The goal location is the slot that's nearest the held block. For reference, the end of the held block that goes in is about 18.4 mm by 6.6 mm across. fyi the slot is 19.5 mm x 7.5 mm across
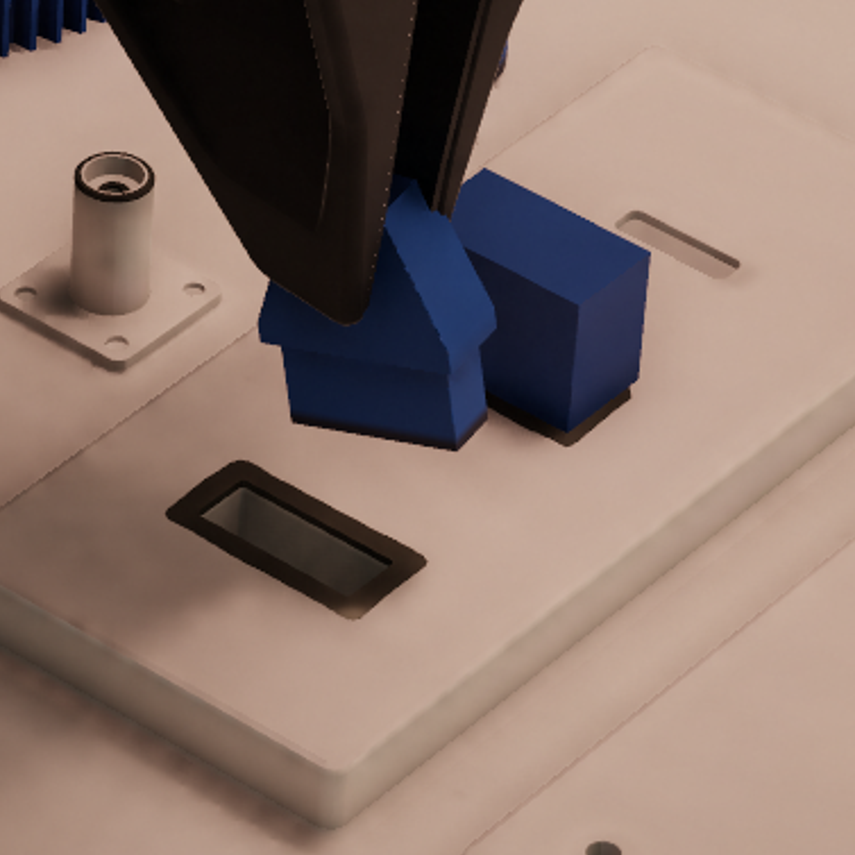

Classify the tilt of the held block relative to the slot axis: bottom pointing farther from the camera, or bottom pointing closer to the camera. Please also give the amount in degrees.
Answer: closer, 7°
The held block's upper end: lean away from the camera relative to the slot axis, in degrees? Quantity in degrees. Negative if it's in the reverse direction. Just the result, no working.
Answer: 7
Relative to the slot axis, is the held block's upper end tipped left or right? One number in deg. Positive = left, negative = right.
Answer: 10
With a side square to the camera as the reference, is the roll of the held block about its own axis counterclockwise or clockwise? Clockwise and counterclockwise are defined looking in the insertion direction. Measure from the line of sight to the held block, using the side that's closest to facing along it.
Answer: clockwise
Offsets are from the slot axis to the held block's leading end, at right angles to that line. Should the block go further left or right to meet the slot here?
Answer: left
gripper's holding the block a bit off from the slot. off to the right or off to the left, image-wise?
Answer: to the right
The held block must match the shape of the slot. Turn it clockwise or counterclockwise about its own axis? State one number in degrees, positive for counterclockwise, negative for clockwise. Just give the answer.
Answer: -10
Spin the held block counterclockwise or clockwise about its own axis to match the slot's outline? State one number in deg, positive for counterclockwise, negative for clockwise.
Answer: -10
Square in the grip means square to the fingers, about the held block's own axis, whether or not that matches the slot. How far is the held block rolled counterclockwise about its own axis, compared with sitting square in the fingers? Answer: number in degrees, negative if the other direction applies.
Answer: 11
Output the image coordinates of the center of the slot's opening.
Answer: [294, 537]
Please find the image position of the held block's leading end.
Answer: [389, 420]
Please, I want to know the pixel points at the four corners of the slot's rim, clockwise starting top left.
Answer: [194, 513], [242, 478], [396, 561], [348, 598]
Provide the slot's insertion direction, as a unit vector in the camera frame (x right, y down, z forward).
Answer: [-0.03, 0.79, 0.62]
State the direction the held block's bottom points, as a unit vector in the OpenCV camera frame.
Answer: [0.14, 0.86, 0.50]
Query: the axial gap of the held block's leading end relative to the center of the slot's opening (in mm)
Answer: 15.3 mm
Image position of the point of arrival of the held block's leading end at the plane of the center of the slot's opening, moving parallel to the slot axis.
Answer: [380, 542]
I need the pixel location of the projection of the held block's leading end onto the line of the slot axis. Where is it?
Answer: [302, 415]
